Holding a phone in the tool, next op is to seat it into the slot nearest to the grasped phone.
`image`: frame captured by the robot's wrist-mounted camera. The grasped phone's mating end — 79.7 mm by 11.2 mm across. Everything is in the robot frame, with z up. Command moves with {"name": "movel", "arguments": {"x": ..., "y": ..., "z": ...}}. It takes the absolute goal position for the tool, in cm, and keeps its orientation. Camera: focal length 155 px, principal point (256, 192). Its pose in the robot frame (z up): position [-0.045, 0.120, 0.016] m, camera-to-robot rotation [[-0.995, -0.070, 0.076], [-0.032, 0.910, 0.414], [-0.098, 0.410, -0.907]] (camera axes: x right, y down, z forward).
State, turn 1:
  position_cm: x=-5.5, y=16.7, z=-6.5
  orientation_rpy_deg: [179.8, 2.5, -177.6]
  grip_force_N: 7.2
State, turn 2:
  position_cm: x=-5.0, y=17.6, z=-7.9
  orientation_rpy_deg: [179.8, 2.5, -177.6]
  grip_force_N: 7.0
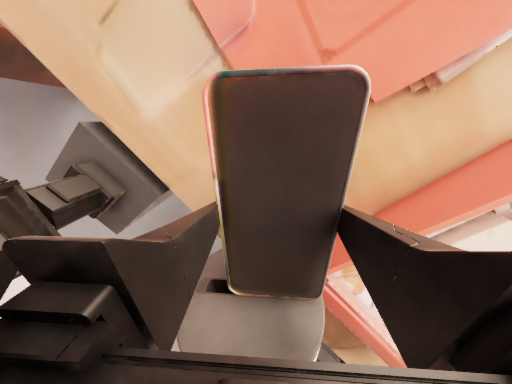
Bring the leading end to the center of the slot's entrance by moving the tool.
{"name": "movel", "arguments": {"x": -2.9, "y": 17.8, "z": -8.2}}
